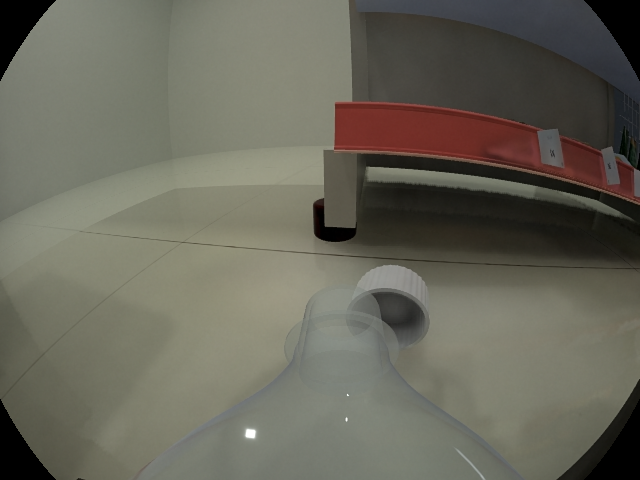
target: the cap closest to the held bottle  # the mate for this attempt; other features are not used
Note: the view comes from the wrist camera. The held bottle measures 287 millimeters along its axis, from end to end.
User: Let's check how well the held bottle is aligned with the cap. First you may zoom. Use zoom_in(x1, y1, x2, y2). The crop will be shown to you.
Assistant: zoom_in(170, 130, 520, 480)
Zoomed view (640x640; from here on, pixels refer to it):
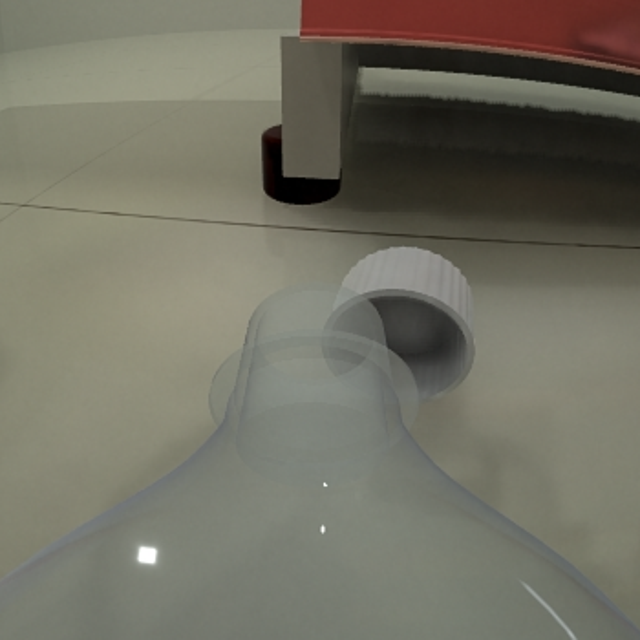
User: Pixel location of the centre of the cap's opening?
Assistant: [396, 353]
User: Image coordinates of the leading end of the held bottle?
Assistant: [315, 338]
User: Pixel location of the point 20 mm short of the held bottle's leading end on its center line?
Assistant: [313, 424]
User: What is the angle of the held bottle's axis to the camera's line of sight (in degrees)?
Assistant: 41
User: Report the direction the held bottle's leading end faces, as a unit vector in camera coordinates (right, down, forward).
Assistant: [0.09, -0.40, 0.91]
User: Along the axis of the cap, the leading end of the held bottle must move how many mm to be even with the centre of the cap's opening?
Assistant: 5 mm
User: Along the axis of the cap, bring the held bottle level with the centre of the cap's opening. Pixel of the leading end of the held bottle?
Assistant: [322, 322]
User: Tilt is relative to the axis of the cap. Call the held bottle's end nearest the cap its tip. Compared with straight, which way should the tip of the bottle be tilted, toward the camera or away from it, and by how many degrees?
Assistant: Toward the camera, 3°
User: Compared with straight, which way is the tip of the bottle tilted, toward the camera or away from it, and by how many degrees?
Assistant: Away from the camera, 3°
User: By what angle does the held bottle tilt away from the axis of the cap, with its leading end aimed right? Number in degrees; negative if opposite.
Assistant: -15
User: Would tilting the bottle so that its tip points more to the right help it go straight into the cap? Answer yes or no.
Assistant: yes
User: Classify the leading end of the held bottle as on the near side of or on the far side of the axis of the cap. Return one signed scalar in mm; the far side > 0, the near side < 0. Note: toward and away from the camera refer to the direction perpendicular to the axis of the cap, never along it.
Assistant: -2
